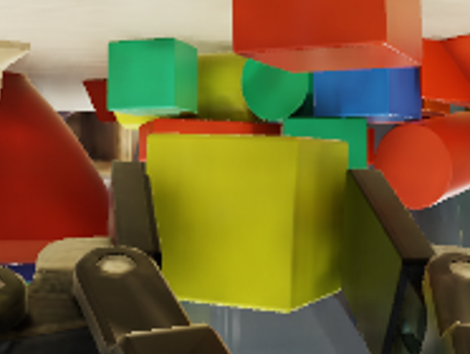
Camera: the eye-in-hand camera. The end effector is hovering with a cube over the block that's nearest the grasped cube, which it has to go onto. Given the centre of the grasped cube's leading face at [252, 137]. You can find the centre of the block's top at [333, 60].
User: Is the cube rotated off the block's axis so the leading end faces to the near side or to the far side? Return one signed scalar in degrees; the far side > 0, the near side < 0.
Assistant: -2

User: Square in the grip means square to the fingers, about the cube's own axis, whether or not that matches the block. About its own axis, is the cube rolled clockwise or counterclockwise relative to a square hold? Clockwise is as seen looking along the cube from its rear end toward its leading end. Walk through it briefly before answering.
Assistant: Across its leading end, its midline runs from [184, 135] to [325, 138]
Square in the fingers, that would run from [175, 134] to [326, 139]
So it's rolled about 34° counterclockwise
=> Counterclockwise

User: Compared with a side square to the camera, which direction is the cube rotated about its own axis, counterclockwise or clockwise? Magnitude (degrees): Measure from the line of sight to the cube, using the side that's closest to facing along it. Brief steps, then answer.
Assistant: Across its leading end, its midline runs from [184, 135] to [325, 138]
Square to the camera, that would run from [175, 134] to [329, 139]
So it's rolled about 23° counterclockwise
=> Counterclockwise, 23°

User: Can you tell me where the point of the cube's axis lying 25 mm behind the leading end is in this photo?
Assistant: [247, 271]

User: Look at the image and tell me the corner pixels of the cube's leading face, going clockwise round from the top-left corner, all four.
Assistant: [145, 132], [297, 136], [349, 141], [217, 137]

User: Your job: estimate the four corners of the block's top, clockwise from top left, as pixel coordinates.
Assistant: [230, 54], [386, 44], [424, 66], [289, 73]

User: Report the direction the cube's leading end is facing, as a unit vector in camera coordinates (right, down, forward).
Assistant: [0.03, -1.00, -0.02]

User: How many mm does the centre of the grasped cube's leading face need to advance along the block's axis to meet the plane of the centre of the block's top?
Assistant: 14.9 mm

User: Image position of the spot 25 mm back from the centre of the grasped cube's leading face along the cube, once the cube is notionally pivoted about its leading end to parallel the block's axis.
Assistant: [251, 272]

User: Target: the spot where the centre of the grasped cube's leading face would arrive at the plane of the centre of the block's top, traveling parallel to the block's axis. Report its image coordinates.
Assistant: [252, 57]
